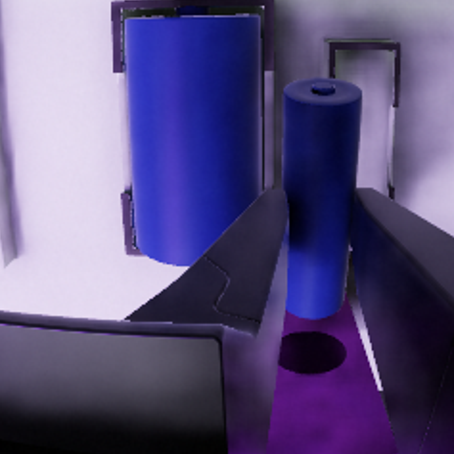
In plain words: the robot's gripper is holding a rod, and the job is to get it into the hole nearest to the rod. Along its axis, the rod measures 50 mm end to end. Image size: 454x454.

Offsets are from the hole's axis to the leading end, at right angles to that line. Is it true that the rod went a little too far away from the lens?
No
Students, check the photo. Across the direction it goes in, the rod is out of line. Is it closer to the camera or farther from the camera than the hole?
Closer
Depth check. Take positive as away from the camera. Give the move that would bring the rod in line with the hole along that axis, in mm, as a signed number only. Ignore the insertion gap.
+7.5
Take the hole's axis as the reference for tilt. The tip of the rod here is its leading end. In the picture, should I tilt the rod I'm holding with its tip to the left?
No
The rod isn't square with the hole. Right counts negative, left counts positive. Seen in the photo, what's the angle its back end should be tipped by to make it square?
2°
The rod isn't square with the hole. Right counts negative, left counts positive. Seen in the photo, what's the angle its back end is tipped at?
-2°
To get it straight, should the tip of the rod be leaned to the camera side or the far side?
Lean it 12° to the camera side.
